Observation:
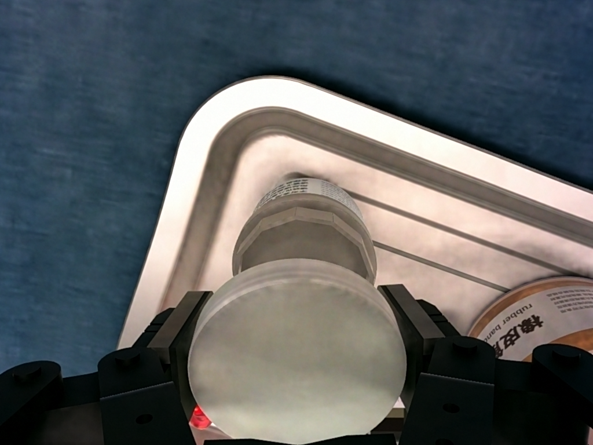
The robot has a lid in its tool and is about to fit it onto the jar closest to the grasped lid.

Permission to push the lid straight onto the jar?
No. Tilt the lid's rear end 5 deg left and 5 deg to the near side, pivoting on its leading end. Then guide it straight on.
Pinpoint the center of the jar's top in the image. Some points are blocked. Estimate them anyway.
[302, 283]
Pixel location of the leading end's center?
[296, 347]
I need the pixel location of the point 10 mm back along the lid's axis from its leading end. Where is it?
[297, 374]
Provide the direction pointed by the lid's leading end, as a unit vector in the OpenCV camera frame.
[-0.02, -0.41, 0.91]
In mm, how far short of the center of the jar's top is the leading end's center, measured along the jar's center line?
37.6 mm
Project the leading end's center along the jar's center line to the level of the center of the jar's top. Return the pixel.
[302, 283]
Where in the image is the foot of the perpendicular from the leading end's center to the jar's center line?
[296, 347]
